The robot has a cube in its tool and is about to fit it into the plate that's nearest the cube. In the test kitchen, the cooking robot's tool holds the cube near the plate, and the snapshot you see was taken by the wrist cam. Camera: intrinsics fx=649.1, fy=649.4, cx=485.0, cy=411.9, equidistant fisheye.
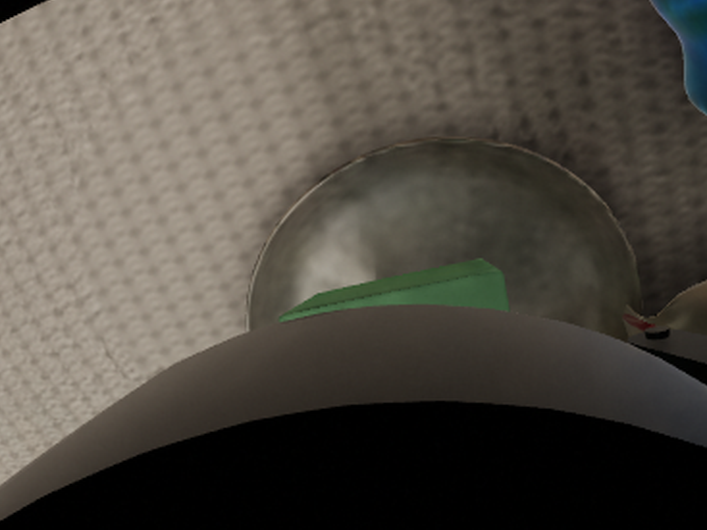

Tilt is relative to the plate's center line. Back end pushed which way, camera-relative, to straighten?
Away from the camera.
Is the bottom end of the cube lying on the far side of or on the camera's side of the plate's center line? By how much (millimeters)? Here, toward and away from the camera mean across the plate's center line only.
camera's side, 12.4 mm
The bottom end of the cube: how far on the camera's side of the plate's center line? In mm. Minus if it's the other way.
12.4
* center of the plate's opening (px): x=448, y=338
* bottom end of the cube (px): x=415, y=356
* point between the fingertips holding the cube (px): x=415, y=386
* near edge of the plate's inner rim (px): x=429, y=144
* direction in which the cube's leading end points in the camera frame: [-0.10, -0.30, 0.95]
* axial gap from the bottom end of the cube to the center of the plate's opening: 28.4 mm
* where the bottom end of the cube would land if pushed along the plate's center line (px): x=411, y=310
